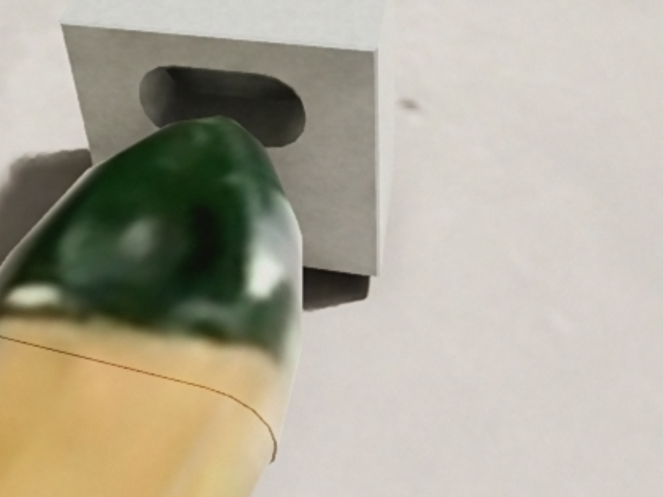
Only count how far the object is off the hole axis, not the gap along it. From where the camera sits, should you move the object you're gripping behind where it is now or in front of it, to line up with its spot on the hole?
Behind
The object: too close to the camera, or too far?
Too close
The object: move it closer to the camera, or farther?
Farther
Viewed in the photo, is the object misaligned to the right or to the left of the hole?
Right
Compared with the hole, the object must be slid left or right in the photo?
Left
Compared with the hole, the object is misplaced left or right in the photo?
Right
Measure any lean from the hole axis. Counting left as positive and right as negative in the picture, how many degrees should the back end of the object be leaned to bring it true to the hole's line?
-4°
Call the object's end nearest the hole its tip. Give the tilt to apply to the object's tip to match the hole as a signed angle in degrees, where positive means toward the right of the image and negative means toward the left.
-4°
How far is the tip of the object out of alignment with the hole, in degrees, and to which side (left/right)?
4 degrees, right
